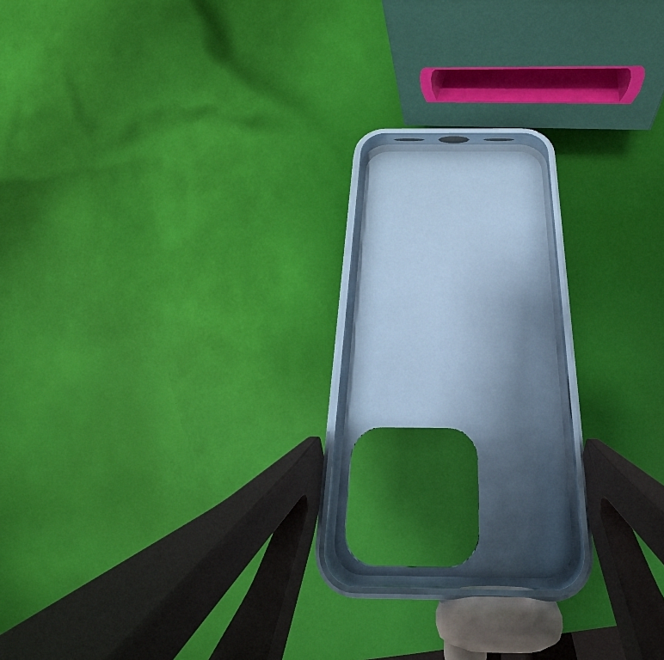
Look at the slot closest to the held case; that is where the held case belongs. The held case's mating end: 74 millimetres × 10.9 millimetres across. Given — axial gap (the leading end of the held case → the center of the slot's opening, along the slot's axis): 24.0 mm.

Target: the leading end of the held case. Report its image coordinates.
(453, 136)

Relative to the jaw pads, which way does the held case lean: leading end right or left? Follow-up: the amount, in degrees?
0°

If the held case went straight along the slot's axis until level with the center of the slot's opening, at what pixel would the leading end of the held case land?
(463, 100)

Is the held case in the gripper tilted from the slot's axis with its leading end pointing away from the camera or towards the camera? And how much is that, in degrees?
11° towards

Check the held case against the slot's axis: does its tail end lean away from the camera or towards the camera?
Away

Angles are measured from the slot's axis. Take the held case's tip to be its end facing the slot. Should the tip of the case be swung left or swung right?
It should be swung right.

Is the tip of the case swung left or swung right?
It's swung left.

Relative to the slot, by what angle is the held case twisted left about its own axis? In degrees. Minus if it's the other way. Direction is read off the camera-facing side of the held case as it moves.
-6

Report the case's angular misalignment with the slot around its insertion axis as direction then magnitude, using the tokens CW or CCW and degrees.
CW 6

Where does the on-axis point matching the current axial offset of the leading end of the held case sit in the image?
(520, 122)

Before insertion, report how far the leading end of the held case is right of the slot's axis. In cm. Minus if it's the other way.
-2.33

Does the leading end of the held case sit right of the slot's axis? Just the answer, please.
No

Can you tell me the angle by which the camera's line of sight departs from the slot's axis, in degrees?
27

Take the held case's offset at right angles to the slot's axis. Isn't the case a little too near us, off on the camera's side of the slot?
No

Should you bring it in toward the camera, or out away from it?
In toward the camera

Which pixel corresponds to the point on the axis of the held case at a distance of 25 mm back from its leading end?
(453, 191)
